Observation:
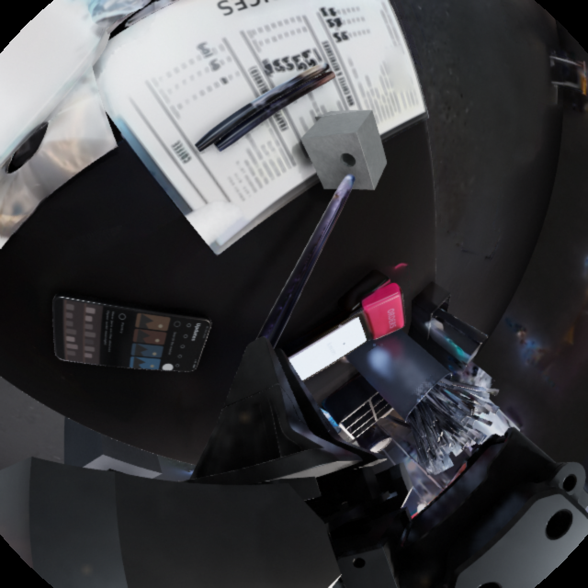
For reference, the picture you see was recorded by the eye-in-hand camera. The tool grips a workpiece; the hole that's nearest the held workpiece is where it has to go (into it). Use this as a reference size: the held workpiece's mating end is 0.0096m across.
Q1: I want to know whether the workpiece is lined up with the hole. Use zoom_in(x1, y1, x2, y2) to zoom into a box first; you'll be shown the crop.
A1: zoom_in(320, 130, 420, 230)
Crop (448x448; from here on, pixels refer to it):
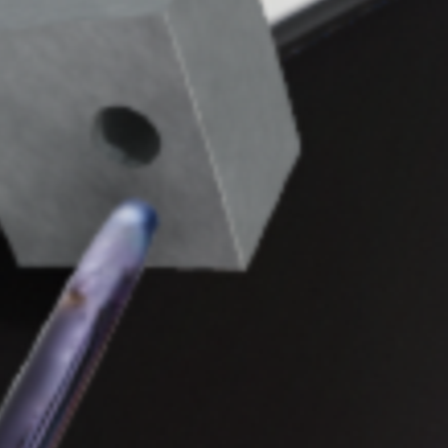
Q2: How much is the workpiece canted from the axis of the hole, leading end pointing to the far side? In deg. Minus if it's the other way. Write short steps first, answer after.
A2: Leading end at [138, 215]
50 mm back along its center line: [36, 411]
If it were straight, that would be at [23, 414]
The difference has a component of 8.6 px to the near side
At about 4.03 px/mm, that's 8.6 / 4.03 = 2.1 mm
Its tail end leans asin(2.1 / 50) = 2° that way, so its leading end points to the far side
Answer: +2
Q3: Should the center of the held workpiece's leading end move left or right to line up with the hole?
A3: left
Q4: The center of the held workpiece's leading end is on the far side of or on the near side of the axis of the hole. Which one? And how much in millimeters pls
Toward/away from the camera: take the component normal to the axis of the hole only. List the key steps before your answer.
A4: Leading end at [138, 215], hole at [124, 137]
Gap along the axis ≈ 6.7 mm
Pushed straight in, it lands at [150, 193]
Its miss has a component of 35.3 px to the far side
Scale that way ≈ 4.26 px/mm
Offset = 35.3 / 4.26 = 8.3 mm
Answer: far side, 8.3 mm
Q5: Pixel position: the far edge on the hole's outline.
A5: [110, 161]
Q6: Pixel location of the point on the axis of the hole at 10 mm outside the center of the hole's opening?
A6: [104, 168]
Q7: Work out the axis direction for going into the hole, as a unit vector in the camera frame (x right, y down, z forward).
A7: [0.46, -0.83, 0.33]
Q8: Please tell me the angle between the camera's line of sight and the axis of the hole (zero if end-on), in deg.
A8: 40 deg
